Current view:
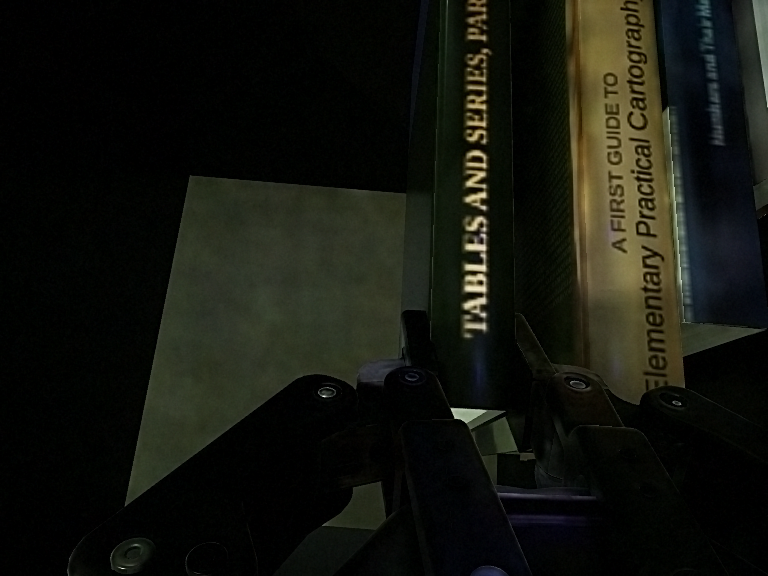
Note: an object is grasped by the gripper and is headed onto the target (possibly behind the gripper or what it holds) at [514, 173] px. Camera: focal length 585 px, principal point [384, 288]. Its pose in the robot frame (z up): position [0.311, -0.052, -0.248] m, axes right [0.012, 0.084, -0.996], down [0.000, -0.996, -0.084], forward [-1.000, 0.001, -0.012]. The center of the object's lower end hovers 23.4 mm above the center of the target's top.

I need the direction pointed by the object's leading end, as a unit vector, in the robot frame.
[0.00, 0.02, -1.00]

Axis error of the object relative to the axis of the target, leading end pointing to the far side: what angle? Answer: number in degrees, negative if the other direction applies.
0

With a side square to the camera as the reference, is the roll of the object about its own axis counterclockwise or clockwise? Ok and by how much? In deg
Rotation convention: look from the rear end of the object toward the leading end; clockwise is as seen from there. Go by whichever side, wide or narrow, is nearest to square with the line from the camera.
31° counterclockwise

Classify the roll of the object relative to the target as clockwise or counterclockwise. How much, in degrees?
1° counterclockwise

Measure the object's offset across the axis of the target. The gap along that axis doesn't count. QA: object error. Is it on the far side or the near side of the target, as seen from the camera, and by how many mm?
Near side, 6.6 mm

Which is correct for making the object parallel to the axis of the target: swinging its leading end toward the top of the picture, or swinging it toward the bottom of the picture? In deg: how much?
1° down

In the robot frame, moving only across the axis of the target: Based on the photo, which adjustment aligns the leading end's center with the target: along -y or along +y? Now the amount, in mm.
1.3 mm +y

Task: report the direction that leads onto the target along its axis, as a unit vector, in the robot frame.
[0.00, 0.00, -1.00]

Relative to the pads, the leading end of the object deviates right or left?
right

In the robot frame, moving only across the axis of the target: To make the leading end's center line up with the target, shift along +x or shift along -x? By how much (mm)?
6.5 mm -x
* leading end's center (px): [465, 168]
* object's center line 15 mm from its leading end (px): [431, 166]
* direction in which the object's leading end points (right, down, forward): [1.00, 0.06, 0.01]
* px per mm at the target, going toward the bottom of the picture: 2.2
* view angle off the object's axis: 82°
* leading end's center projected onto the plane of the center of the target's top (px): [517, 173]
